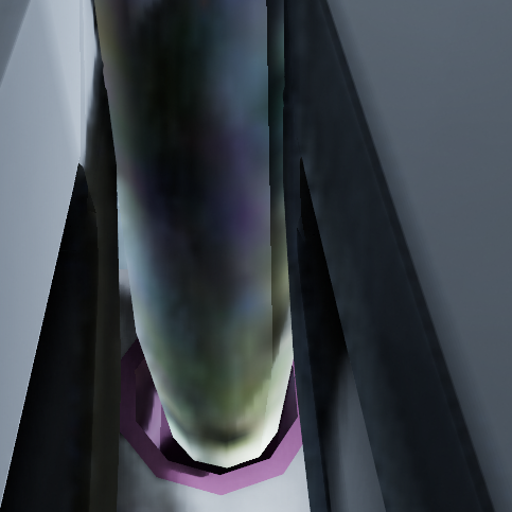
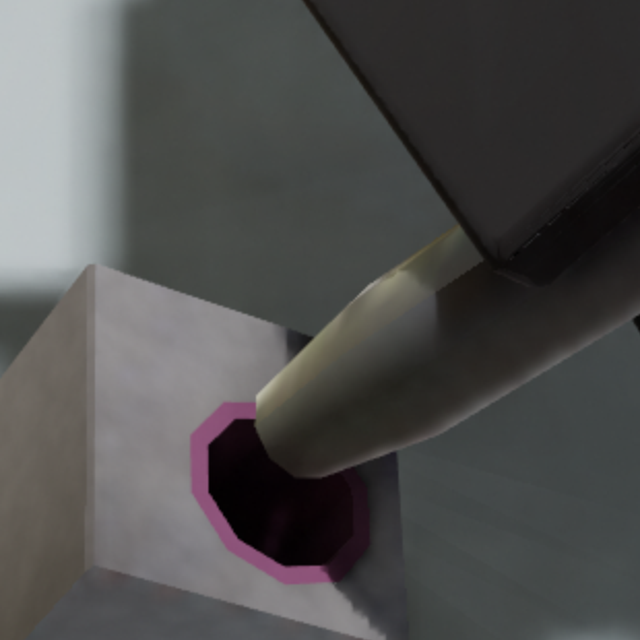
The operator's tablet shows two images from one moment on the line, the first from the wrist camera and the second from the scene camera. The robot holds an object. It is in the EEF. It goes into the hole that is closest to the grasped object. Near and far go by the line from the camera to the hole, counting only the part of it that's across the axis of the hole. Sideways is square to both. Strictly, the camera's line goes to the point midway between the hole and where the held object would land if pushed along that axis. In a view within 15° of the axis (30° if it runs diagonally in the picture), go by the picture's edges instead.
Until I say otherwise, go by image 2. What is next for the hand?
Tilt the object's rear end 9° left and 5° farther from the camera, pivoting on its leading end. Move the object 1.9 mm right and 2.2 mm closer to the camera. Then push it straight in.
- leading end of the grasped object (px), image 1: [224, 417]
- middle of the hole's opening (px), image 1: [215, 392]
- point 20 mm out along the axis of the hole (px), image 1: [235, 215]
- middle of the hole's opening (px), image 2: [281, 491]
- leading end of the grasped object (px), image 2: [298, 428]
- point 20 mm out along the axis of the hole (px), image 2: [460, 307]
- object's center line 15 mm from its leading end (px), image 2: [449, 330]
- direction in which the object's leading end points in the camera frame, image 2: [-0.61, 0.28, 0.74]
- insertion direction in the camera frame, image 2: [-0.54, 0.44, 0.71]
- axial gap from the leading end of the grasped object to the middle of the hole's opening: 2.6 mm
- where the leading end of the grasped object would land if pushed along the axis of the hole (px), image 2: [276, 450]
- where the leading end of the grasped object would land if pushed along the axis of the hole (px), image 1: [222, 436]

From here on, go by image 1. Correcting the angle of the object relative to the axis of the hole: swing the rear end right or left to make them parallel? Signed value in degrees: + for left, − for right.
-6
